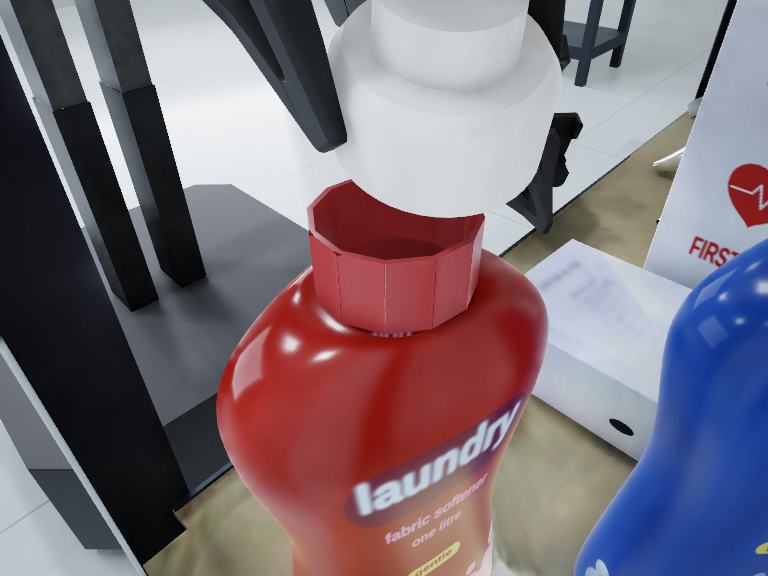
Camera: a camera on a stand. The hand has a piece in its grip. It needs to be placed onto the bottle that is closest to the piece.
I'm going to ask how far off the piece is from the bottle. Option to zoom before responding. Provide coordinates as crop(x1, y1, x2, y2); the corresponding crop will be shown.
crop(200, 0, 630, 430)
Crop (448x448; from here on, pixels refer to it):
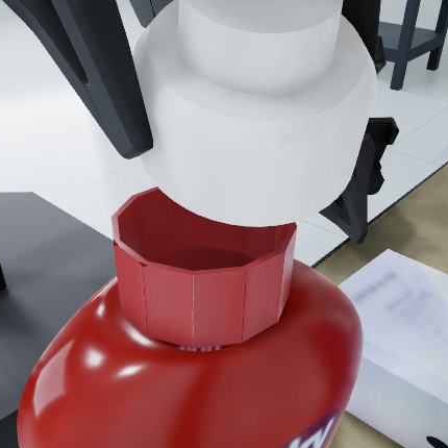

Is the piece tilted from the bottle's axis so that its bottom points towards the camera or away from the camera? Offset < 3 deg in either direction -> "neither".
away

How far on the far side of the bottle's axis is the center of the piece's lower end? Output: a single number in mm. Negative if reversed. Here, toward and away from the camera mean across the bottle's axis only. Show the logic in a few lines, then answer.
Bottom at (245, 140), bottle at (202, 220)
Gap along the axis ≈ 16.2 mm
Pushed straight on, it lands at (242, 208)
Its miss has a component of 13.0 px away from the camera
Scale that way ≈ 2.26 px/mm
Offset = 13.0 / 2.26 = 5.8 mm
Final answer: 5.8

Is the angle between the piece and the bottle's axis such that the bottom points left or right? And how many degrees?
2 deg left

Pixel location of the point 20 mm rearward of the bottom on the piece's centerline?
(254, 55)

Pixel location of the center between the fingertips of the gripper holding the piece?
(250, 114)

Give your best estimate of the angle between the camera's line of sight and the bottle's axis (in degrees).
59

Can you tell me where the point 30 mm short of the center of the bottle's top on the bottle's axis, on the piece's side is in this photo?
(202, 81)

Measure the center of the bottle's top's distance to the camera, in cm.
12.8 cm

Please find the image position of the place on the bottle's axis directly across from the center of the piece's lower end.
(202, 151)
